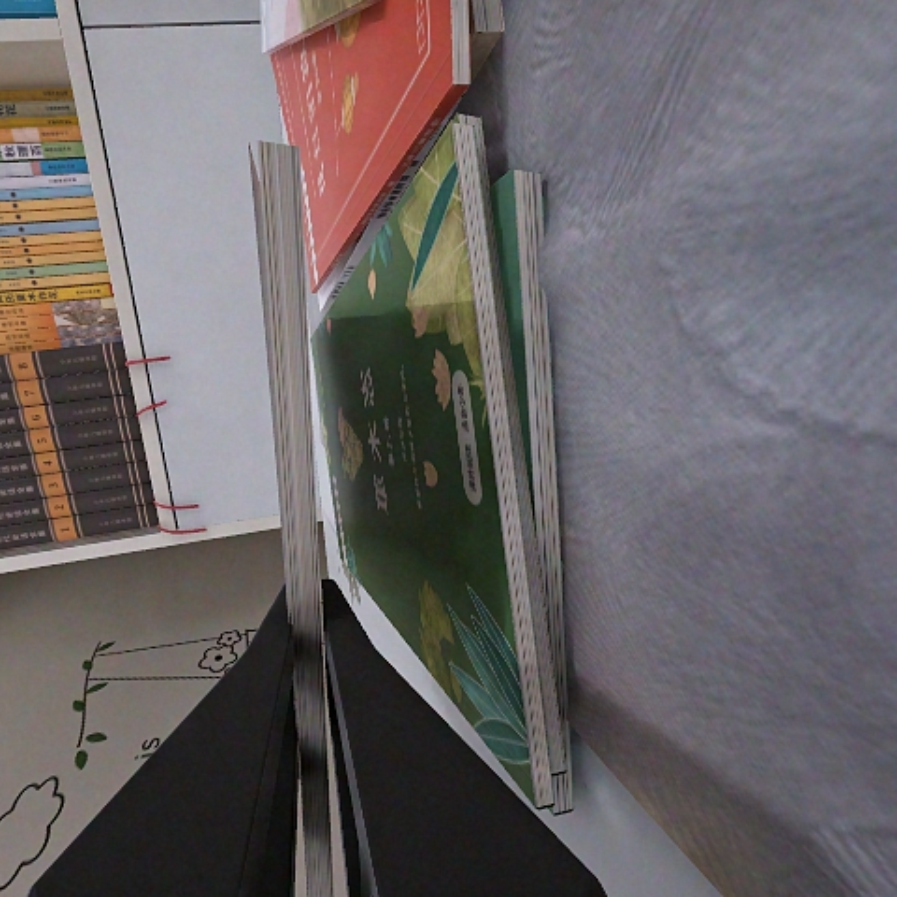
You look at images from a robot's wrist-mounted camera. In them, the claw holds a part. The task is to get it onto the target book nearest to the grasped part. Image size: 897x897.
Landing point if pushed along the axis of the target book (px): [378, 467]
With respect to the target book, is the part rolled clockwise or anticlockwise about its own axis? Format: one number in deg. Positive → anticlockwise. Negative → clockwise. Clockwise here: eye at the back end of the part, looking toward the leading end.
-8
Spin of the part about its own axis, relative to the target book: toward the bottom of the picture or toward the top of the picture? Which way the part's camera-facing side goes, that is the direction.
Down
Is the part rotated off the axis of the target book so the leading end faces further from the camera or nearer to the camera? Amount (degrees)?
Nearer, 8°
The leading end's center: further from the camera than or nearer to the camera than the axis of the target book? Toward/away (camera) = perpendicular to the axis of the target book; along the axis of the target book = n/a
Nearer
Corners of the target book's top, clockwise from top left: [451, 116], [535, 813], [340, 559], [310, 338]
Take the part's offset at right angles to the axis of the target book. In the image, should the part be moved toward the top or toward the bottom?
Top
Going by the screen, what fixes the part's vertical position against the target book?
Bring it higher
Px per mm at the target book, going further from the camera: 0.5
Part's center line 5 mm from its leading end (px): [303, 477]
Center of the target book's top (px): [366, 456]
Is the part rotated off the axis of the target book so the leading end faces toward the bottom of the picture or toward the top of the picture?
Down
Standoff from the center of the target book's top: 30 mm
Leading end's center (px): [314, 477]
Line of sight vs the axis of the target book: 75°
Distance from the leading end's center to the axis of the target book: 19 mm
